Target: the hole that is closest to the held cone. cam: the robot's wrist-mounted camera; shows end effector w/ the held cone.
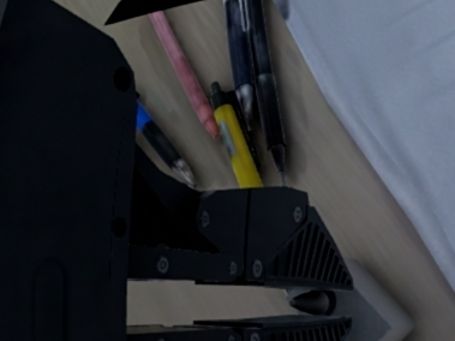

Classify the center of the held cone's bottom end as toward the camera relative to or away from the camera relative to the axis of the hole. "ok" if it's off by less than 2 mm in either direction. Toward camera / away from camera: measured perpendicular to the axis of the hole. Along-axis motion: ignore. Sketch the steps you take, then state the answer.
Leading end at (318, 302), hole at (321, 301)
Gap along the axis ≈ 15.9 mm
Pushed straight in, it lands at (335, 303)
Its miss has a component of 13.8 px toward the camera
Scale that way ≈ 2.16 px/mm
Offset = 13.8 / 2.16 = 6.4 mm
=> toward
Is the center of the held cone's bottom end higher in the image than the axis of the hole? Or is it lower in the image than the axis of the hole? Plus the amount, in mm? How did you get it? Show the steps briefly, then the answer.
Leading end at (318, 302), hole at (321, 301)
Gap along the axis ≈ 15.9 mm
Pushed straight in, it lands at (335, 303)
Its miss has a component of 1.4 px down in the image
Scale that way ≈ 2.43 px/mm
Offset = 1.4 / 2.43 = 0.6 mm
=> lower, 0.6 mm
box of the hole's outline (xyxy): [306, 284, 336, 318]
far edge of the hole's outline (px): (306, 301)
